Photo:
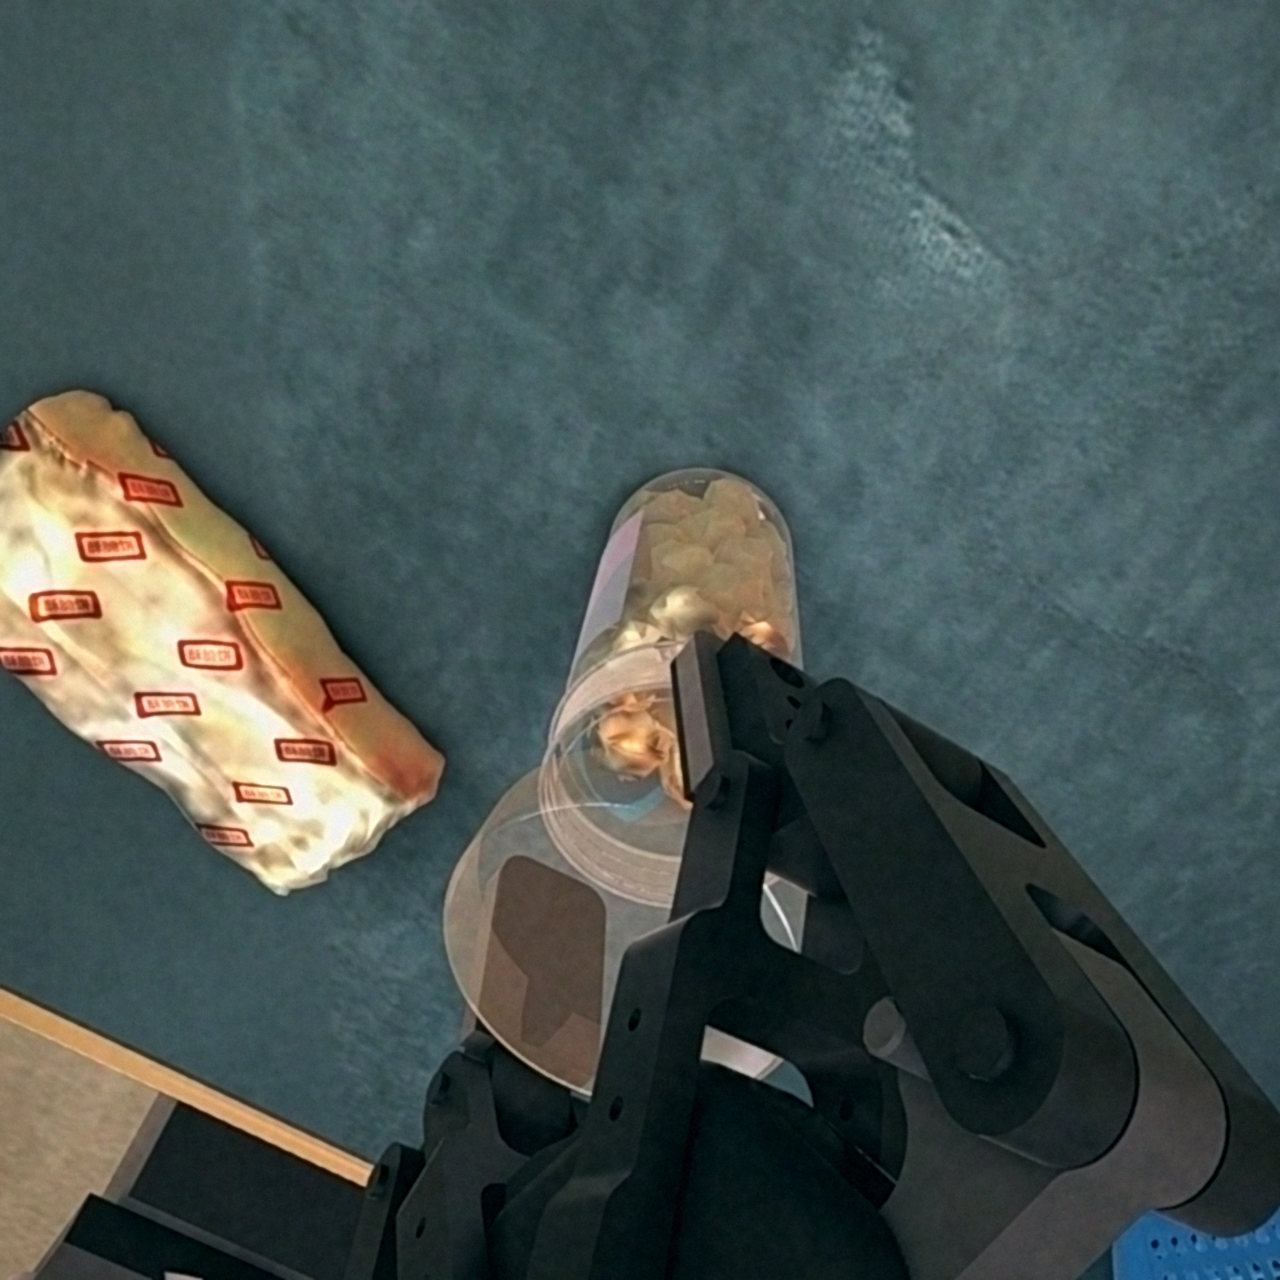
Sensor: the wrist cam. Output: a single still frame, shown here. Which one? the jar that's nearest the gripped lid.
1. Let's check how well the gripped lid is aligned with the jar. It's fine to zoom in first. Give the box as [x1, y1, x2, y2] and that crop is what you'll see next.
[250, 390, 1030, 1170]
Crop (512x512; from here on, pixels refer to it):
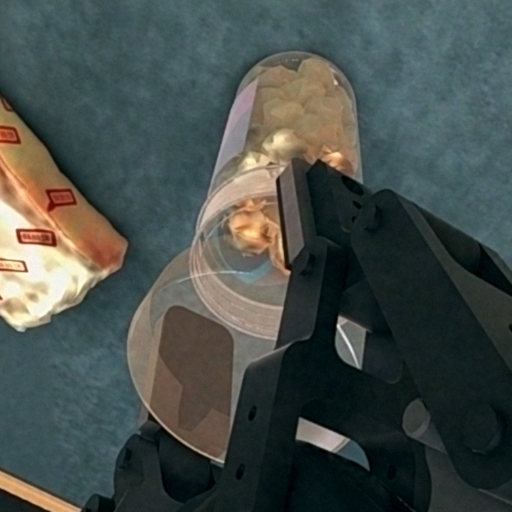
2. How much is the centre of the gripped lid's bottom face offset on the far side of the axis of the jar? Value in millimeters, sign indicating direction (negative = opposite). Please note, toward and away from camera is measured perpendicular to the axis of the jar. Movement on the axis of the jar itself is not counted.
-12.4
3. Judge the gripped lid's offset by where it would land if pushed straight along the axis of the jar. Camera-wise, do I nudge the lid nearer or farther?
farther
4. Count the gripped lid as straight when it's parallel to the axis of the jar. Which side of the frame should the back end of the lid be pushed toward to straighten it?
Right
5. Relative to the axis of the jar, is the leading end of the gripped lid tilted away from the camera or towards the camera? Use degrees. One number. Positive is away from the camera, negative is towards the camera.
+5
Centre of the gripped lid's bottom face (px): [258, 336]
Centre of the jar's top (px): [280, 271]
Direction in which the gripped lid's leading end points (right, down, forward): [0.23, -0.39, 0.89]
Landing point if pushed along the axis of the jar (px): [269, 236]
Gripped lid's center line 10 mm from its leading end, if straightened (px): [254, 367]
